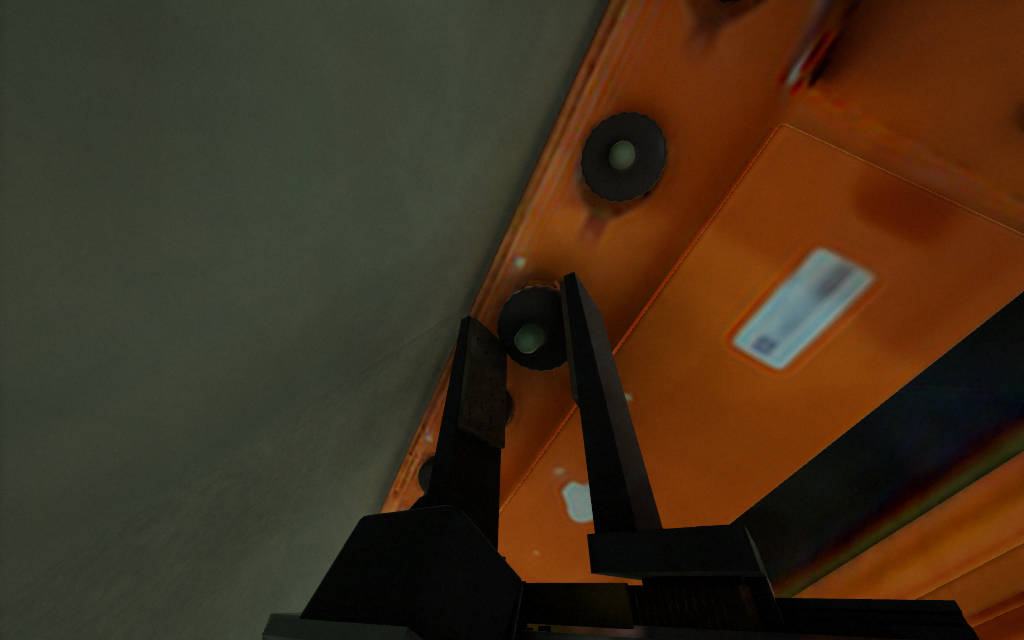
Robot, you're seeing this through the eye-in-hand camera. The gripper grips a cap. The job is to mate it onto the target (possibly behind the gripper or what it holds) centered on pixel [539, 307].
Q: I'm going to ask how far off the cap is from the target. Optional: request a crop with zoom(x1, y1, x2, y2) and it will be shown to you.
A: zoom(480, 250, 630, 400)
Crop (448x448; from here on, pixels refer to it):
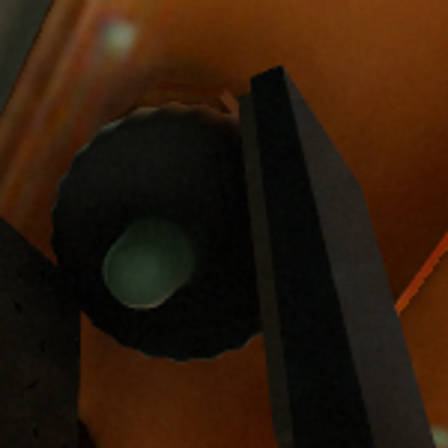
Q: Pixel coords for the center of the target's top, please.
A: (177, 171)
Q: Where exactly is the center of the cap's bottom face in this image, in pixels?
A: (186, 225)
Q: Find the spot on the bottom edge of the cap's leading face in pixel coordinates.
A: (180, 342)
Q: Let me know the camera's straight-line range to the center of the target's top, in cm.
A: 17.7 cm
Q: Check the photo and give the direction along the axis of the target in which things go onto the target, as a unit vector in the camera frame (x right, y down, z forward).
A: [0.31, -0.31, 0.90]
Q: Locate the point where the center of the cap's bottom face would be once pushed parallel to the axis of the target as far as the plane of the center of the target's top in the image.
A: (229, 163)
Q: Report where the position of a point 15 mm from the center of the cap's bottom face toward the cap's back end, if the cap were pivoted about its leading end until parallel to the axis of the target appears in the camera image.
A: (159, 263)
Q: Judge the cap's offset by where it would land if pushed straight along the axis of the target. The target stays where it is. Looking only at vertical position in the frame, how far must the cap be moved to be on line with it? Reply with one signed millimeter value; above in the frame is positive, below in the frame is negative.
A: -2.4 mm
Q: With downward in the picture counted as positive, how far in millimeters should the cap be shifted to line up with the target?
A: +2.4 mm
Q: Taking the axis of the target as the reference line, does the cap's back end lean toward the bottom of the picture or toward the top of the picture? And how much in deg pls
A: 3° up
